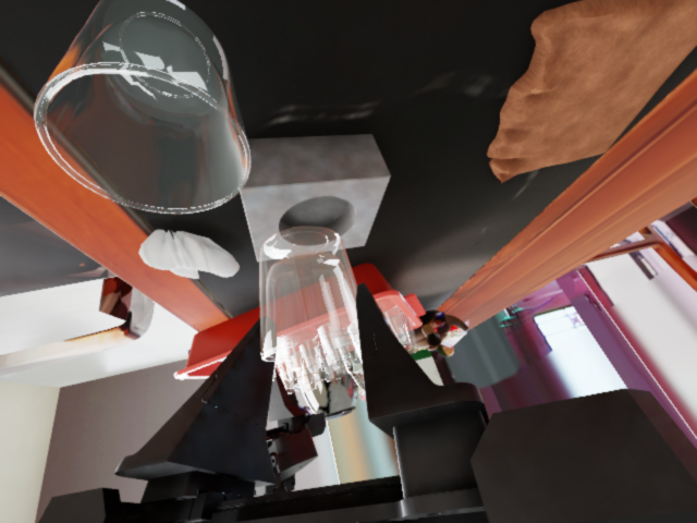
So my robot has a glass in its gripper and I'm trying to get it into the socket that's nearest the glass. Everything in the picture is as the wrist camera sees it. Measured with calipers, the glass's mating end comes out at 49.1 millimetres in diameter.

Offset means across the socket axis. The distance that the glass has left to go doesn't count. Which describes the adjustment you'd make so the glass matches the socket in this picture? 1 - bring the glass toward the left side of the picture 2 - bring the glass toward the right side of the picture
2

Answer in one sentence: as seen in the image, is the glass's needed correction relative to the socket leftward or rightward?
Its needed correction is rightward.

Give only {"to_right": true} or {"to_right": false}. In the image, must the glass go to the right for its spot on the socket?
{"to_right": true}

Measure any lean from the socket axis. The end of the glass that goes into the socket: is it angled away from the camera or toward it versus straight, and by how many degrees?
Toward the camera, 5°

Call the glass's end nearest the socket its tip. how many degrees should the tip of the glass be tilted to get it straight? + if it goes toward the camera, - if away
-5°

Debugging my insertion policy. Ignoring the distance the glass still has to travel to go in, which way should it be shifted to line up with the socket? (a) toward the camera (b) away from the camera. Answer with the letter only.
b

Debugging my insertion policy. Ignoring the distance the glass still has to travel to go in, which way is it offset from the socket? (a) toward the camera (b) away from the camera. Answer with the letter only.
a

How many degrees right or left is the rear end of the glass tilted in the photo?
2° left.
